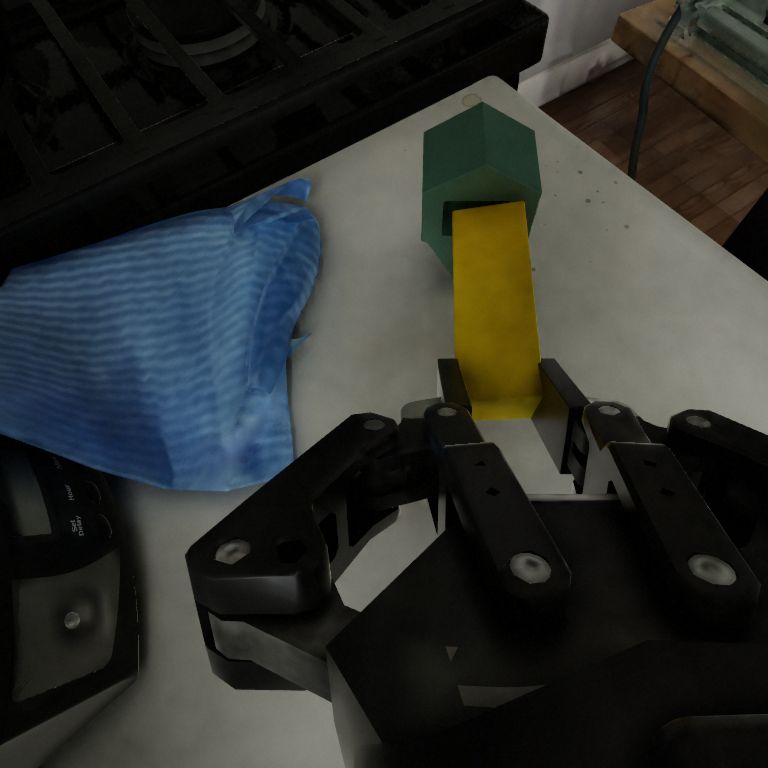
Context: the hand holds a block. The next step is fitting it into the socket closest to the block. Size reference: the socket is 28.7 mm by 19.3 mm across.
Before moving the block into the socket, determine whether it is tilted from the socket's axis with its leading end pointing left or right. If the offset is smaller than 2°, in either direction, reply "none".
none

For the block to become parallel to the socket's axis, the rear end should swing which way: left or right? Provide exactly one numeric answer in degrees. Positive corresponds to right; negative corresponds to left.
0

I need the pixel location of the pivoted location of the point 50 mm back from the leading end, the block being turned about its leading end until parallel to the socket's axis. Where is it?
(494, 325)

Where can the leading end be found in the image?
(488, 221)

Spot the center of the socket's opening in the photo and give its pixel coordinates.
(477, 219)

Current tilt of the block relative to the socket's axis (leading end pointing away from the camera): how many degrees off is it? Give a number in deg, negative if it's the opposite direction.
0

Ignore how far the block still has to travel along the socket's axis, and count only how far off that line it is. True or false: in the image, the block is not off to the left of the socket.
True

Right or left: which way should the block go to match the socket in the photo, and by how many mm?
Left, 4 mm

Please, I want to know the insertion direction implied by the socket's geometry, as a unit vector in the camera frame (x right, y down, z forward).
[0.05, -0.90, 0.44]

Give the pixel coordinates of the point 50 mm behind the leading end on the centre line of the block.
(495, 326)

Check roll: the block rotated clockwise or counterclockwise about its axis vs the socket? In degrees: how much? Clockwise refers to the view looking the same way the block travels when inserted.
Counterclockwise, 11°

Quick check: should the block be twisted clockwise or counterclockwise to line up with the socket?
clockwise

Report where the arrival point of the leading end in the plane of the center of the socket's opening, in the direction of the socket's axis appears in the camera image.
(488, 217)

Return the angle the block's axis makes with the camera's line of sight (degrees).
46°

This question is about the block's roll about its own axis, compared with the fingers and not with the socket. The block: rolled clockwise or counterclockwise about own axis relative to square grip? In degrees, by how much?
Counterclockwise, 11°

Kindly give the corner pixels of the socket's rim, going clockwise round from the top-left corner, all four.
(443, 201), (517, 200), (509, 235), (441, 235)

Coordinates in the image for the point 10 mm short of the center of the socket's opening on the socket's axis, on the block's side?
(478, 237)

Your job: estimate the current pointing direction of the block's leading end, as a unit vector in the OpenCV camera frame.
[0.05, -0.90, 0.44]

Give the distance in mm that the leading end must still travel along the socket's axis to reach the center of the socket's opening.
2 mm
